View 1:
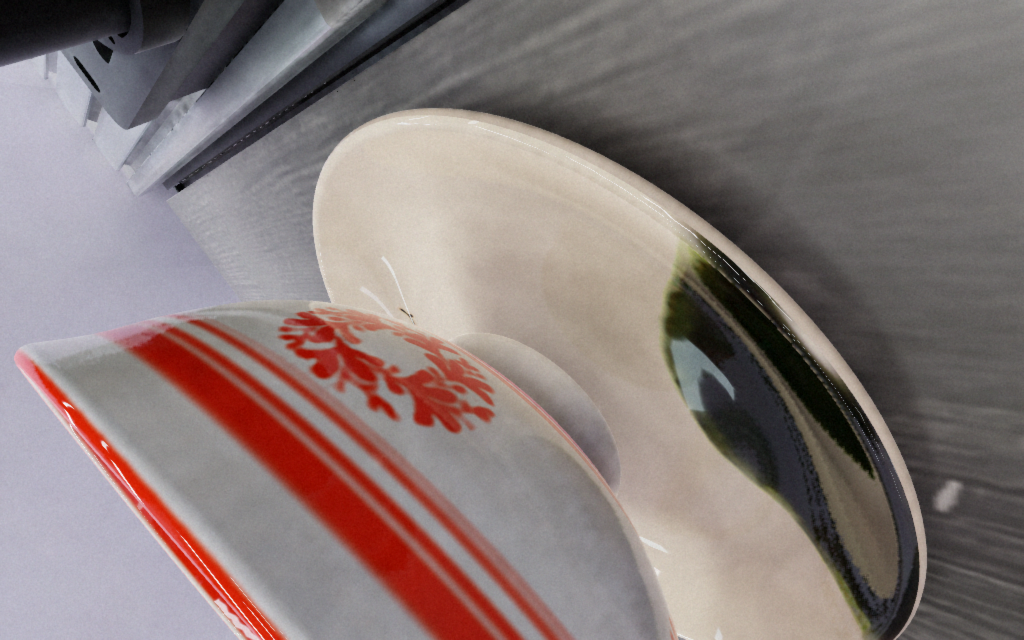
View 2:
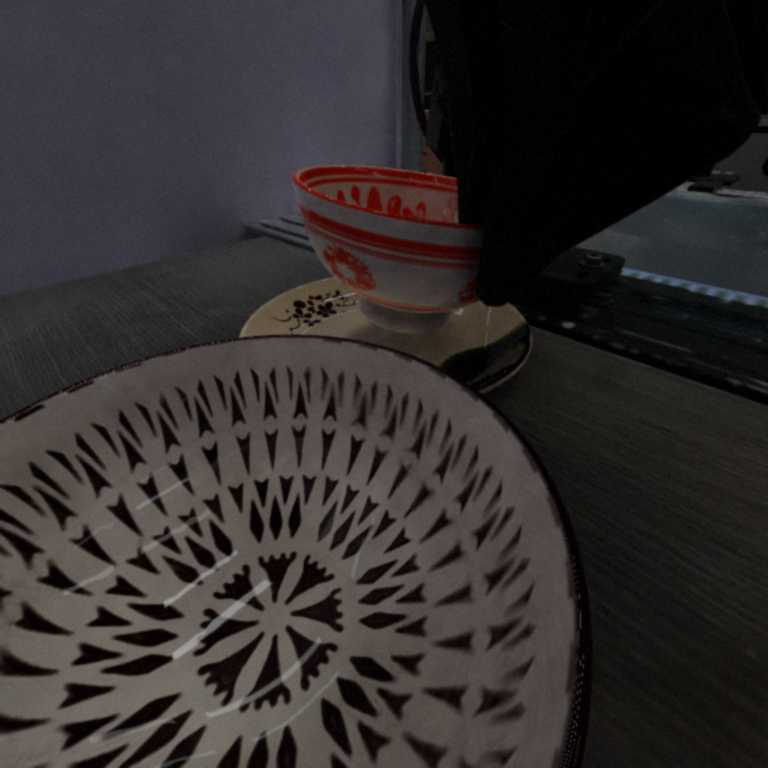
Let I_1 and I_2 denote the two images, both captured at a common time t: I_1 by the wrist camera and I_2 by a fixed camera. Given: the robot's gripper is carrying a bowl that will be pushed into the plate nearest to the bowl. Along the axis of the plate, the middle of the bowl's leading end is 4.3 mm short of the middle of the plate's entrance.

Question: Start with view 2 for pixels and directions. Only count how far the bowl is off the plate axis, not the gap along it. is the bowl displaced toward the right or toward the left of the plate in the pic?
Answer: toward the right
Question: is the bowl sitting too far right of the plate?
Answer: yes
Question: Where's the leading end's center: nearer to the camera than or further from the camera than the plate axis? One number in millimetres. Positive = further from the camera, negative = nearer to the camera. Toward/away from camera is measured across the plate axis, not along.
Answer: 1
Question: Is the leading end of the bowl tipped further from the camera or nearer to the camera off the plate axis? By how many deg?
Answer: 0°
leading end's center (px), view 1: [523, 423]
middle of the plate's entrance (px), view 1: [527, 430]
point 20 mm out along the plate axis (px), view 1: [472, 493]
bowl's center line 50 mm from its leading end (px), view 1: [342, 623]
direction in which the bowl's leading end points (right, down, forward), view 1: [0.58, -0.51, 0.64]
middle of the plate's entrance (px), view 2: [383, 321]
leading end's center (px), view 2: [404, 312]
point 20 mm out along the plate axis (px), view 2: [382, 285]
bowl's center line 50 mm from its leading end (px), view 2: [421, 213]
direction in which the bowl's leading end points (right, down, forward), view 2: [-0.12, 0.80, 0.59]
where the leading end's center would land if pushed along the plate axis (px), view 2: [404, 319]
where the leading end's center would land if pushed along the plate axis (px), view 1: [534, 410]
